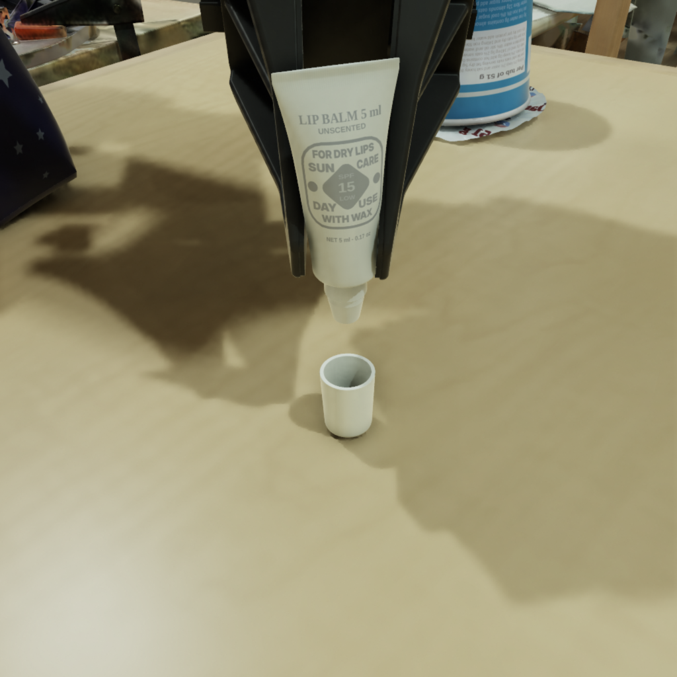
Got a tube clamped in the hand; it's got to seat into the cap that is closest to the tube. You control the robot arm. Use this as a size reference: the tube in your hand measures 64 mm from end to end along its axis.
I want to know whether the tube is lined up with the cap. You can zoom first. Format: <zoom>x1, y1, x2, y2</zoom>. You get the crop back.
<zoom>150, 140, 430, 420</zoom>
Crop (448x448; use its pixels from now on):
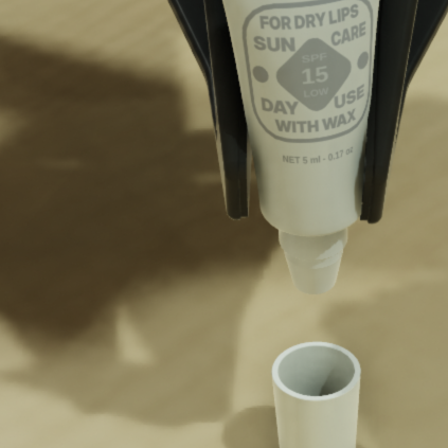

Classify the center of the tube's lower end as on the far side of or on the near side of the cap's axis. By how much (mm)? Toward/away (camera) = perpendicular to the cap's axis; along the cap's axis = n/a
Far side, 2 mm

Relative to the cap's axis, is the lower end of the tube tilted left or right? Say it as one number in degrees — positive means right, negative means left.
0

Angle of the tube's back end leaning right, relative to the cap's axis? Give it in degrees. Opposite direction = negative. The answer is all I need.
0

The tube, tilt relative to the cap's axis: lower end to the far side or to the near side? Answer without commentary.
Far side

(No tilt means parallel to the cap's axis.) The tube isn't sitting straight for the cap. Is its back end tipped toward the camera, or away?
Toward

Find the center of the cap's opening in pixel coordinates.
(316, 370)

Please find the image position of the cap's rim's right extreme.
(354, 369)

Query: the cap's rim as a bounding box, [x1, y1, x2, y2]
[278, 345, 353, 395]

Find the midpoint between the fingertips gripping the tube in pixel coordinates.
(310, 197)

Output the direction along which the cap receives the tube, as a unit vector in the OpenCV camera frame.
[0.03, 0.78, 0.62]

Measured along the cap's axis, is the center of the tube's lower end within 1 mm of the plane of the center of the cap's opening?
No

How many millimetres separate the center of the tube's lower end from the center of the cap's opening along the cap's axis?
17 mm

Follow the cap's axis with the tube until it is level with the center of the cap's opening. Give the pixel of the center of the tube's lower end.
(317, 364)

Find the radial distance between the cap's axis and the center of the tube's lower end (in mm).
2 mm
